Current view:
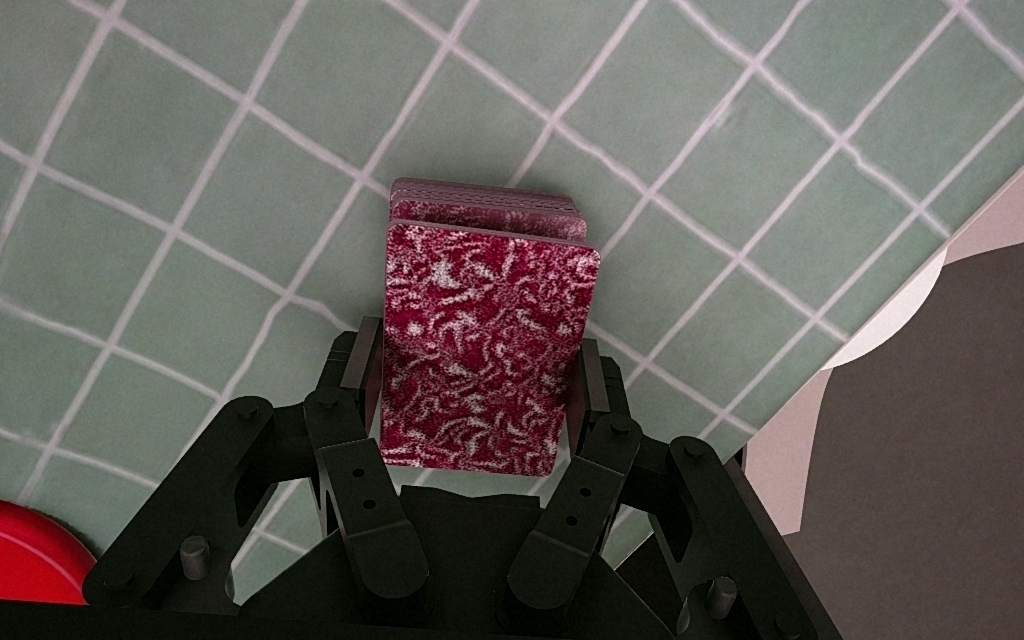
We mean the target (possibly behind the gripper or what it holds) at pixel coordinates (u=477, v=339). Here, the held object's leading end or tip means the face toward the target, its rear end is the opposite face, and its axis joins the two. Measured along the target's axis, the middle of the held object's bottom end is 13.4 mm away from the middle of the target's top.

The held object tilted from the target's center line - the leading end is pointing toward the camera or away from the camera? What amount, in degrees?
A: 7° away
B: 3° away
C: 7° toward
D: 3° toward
C
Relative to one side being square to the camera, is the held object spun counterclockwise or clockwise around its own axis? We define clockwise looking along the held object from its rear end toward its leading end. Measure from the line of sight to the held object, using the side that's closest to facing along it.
Clockwise
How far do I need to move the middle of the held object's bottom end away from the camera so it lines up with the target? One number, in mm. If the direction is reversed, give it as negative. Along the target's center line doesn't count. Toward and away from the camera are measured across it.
0
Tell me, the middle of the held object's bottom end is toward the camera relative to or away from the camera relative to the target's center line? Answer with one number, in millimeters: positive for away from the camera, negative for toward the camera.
0
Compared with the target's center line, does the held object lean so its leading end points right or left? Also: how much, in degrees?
Right, 5°
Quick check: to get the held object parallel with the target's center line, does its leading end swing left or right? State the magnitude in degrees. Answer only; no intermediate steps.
Left, 5°
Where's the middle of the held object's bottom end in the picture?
(478, 358)
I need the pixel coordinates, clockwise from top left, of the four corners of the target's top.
(391, 196), (589, 215), (548, 456), (380, 447)
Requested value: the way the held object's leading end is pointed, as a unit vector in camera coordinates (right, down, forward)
[0.00, -0.54, 0.84]
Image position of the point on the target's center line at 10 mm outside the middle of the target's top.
(478, 353)
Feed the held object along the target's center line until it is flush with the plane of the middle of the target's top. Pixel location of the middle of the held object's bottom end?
(477, 338)
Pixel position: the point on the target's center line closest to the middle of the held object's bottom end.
(479, 359)
